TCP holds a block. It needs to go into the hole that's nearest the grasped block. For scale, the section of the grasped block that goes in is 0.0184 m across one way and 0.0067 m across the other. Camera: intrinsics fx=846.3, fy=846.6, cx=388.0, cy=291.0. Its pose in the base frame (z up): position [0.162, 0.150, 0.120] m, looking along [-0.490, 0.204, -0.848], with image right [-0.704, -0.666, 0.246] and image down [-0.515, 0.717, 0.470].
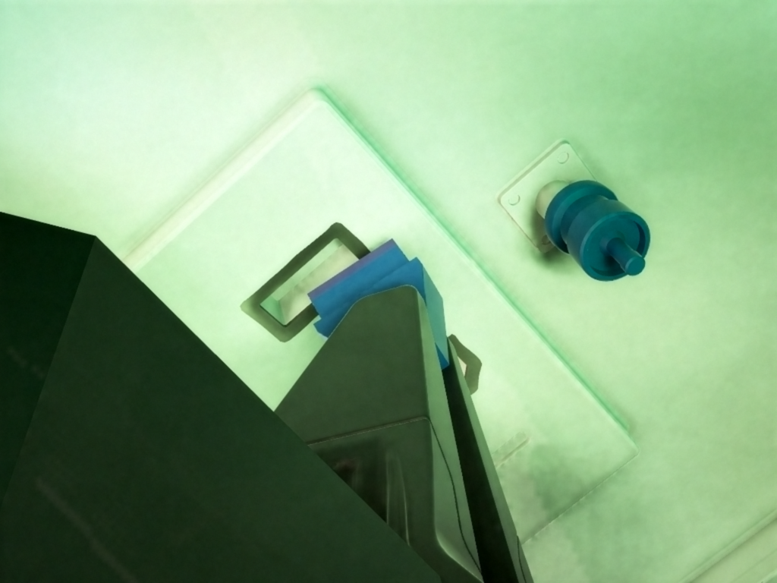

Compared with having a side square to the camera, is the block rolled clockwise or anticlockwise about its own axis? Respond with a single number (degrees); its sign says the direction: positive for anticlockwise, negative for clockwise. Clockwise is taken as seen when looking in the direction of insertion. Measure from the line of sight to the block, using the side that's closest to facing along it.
+3
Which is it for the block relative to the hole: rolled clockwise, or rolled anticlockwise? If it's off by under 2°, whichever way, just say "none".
Clockwise
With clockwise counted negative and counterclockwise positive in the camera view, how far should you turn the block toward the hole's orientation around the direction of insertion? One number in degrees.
+10°
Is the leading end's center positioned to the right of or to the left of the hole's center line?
Right
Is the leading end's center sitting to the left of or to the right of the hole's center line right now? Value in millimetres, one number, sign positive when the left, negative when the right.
-8
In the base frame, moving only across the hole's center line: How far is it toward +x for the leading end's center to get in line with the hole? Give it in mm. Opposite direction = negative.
+4
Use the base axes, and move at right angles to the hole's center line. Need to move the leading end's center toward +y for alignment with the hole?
Yes
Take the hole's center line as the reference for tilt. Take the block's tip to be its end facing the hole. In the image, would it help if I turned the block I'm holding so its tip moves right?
Yes
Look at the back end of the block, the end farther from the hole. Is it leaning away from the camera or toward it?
Away
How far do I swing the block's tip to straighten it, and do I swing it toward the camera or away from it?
9°, away from the camera
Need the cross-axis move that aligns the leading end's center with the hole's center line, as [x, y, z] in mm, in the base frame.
[4.5, 7.2, 0.0]
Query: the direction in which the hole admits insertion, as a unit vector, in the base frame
[0.00, 0.00, -1.00]
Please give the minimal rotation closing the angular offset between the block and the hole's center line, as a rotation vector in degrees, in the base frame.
[1, 11, 0]
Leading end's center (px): (357,277)
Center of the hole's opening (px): (310,283)
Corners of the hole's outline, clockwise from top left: (257,305), (336,236), (362,262), (285,329)
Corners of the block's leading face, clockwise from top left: (306,293), (391,237), (406,261), (324,315)
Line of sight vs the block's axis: 40°
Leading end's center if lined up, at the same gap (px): (313,292)
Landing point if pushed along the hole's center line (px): (353,268)
